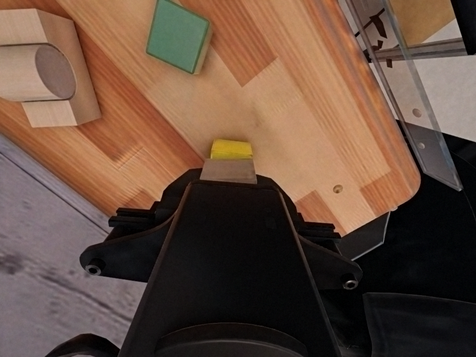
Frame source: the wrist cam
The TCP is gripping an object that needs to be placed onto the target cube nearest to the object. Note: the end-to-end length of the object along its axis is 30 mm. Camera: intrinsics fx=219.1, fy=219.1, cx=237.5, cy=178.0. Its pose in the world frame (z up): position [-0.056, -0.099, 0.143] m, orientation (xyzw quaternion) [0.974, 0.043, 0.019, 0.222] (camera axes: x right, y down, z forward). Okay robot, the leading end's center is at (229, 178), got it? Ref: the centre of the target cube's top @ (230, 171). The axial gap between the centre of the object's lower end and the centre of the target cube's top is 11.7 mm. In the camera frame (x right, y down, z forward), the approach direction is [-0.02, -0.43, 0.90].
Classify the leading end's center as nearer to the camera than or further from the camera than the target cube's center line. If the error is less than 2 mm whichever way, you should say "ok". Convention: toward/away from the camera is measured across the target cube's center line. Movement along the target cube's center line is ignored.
ok

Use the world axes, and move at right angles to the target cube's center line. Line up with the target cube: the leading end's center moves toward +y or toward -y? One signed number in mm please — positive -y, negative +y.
+0.4

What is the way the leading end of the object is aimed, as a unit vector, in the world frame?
[0.00, 0.02, -1.00]

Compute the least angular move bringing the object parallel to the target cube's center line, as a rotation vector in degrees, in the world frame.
[-1, 0, 0]

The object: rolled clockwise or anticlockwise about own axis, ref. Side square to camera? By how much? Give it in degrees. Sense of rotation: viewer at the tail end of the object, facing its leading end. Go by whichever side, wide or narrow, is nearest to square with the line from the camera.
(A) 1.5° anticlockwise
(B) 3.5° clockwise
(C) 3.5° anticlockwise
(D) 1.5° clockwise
C

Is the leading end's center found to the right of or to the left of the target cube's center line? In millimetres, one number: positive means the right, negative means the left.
0.0

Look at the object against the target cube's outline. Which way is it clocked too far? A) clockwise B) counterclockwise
B

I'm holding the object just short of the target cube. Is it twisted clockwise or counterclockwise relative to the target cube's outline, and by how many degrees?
Counterclockwise, 7.0 degrees.

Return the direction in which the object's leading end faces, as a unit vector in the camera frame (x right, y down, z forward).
[-0.01, -0.46, 0.89]

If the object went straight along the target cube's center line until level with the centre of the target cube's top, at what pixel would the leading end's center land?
(230, 171)
